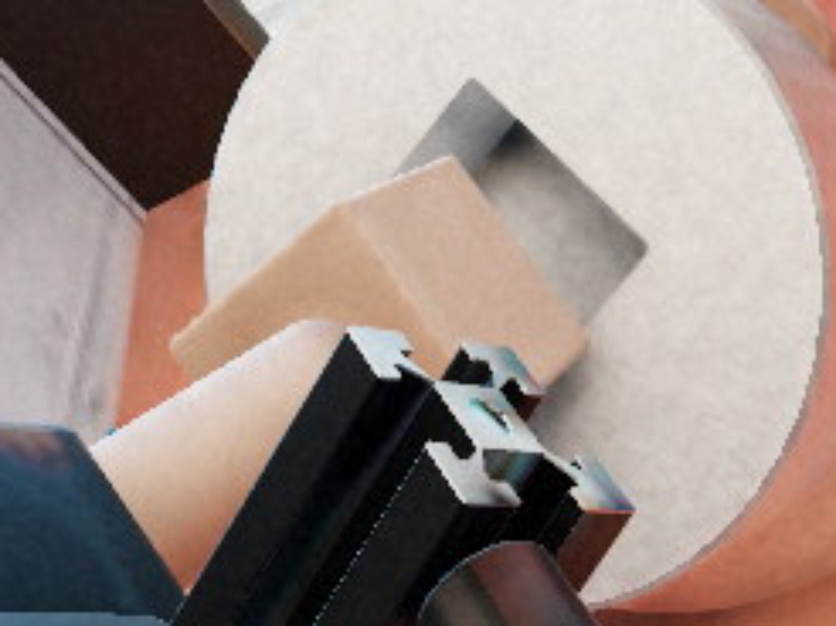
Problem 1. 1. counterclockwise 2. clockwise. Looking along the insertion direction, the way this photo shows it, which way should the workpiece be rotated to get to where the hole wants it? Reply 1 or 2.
1

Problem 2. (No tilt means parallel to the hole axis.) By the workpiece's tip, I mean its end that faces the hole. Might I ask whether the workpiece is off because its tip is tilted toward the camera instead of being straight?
No

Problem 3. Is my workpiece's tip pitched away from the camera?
Yes.

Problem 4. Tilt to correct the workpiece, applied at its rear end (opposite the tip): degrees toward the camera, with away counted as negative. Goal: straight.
-4°

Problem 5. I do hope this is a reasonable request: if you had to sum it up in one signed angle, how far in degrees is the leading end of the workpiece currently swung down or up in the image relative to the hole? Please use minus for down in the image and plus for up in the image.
+10°

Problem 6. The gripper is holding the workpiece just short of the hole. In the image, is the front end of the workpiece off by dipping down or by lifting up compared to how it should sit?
up

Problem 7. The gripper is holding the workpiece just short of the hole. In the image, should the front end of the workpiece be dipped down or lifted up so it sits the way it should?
down

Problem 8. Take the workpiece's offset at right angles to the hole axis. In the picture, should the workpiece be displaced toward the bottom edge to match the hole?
No

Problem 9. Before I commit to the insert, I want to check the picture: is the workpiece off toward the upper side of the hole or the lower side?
It's off toward the lower side in the picture.

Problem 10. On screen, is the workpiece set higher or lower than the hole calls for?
lower

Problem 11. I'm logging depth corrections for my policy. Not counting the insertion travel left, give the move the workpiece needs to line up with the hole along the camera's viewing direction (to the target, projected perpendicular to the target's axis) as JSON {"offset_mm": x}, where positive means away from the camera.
{"offset_mm": -4}
